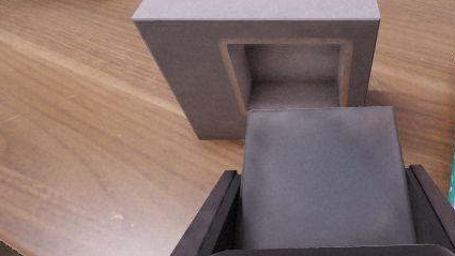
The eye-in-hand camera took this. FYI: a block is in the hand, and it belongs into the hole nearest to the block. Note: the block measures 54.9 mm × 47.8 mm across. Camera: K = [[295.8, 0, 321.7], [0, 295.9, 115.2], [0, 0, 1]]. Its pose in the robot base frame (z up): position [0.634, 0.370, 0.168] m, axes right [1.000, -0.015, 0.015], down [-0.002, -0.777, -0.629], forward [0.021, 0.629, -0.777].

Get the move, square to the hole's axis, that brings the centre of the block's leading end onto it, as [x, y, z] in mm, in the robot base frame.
[-16.5, 0.0, -5.5]
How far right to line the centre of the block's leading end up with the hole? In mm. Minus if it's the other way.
-16.2
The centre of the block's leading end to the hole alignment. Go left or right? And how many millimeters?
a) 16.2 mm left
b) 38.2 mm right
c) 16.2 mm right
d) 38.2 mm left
a
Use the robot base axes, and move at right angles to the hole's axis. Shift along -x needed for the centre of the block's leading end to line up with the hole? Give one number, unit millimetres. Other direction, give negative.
16.5
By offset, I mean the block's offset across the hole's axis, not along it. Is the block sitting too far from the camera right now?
No
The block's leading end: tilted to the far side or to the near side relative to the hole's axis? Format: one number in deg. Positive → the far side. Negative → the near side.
-10
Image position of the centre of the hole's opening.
(289, 81)
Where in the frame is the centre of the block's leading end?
(321, 134)
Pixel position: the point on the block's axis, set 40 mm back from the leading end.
(325, 230)
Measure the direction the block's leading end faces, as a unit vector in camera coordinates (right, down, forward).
[-0.03, -0.87, 0.49]
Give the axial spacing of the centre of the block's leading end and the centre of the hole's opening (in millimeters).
38.7 mm
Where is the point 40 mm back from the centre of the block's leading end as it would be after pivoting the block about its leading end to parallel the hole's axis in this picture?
(323, 225)
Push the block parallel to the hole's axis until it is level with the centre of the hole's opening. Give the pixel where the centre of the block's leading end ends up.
(320, 73)
